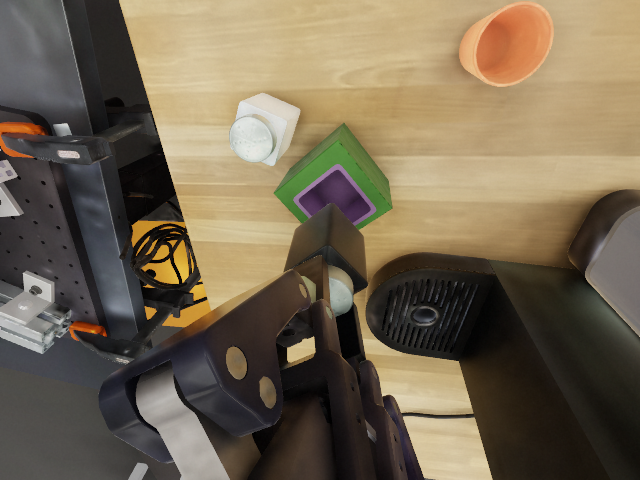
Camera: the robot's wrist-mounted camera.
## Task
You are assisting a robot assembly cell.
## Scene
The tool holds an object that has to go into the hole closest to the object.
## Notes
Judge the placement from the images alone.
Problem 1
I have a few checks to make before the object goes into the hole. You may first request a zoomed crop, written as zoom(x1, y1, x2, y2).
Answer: zoom(280, 140, 440, 300)
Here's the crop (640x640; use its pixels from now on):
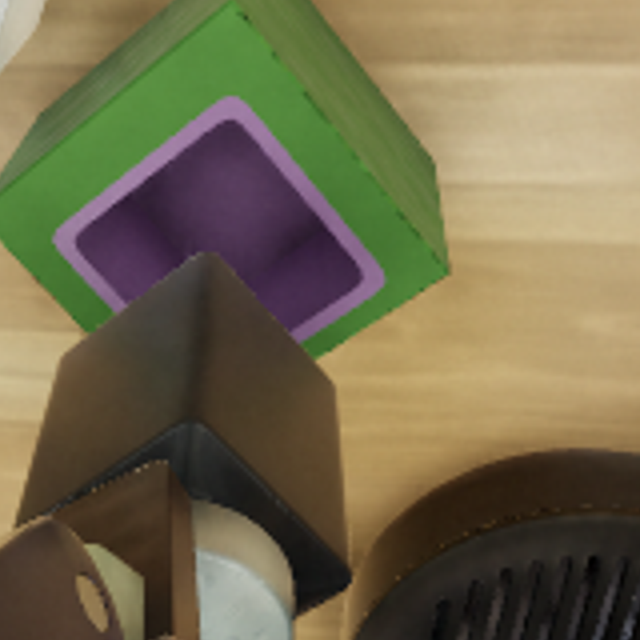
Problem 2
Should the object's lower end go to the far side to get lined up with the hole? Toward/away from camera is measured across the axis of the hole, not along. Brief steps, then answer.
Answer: Leading end at [197, 372], hole at [217, 259]
Gap along the axis ≈ 27.7 mm
Pushed straight in, it lands at [213, 299]
Its miss has a component of 40.1 px to the far side
Scale that way ≈ 4.77 px/mm
Offset = 40.1 / 4.77 = 8.4 mm
Answer: no
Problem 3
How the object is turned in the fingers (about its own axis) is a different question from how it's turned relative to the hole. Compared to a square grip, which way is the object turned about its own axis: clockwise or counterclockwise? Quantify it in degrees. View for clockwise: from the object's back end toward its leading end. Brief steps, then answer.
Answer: Across its leading end, its midline runs from [121, 425] to [278, 316]
Square in the fingers, that would run from [110, 412] to [289, 330]
So it's rolled about 11° counterclockwise
Answer: counterclockwise, 11°
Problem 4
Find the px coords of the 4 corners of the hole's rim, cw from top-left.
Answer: [67, 240], [232, 111], [370, 279], [204, 389]
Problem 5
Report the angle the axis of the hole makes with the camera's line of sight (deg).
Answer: 26°
